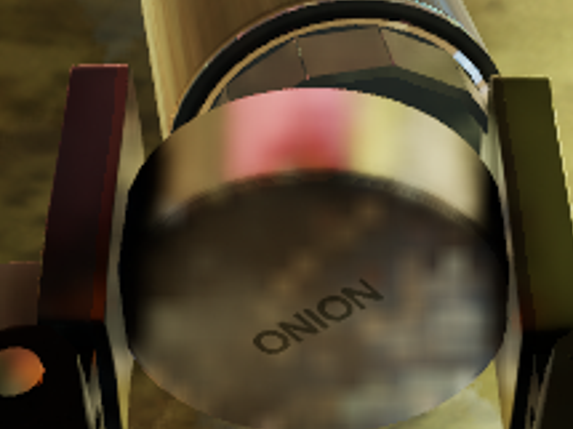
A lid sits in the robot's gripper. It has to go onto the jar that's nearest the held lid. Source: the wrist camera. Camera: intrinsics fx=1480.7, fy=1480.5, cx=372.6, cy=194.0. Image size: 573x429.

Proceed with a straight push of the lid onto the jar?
Not yet. Swing the lid's rear end 11° right and 6° closer to the camera, pivoting on its leading end. Shift the lid 5.9 mm right and 1.5 mm farther from the camera. Then push it straight on.
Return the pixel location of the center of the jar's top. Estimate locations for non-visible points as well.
(359, 203)
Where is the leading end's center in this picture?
(315, 233)
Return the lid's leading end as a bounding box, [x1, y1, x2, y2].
[123, 86, 504, 357]
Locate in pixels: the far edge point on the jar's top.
(392, 318)
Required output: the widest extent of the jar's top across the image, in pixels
317
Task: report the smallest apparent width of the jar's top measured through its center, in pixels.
249
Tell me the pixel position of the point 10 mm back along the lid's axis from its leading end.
(314, 298)
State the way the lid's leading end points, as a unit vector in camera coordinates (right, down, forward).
[-0.03, -0.69, 0.72]
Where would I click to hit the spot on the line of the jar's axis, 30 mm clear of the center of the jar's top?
(415, 374)
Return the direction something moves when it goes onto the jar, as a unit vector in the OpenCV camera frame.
[-0.20, -0.57, 0.80]
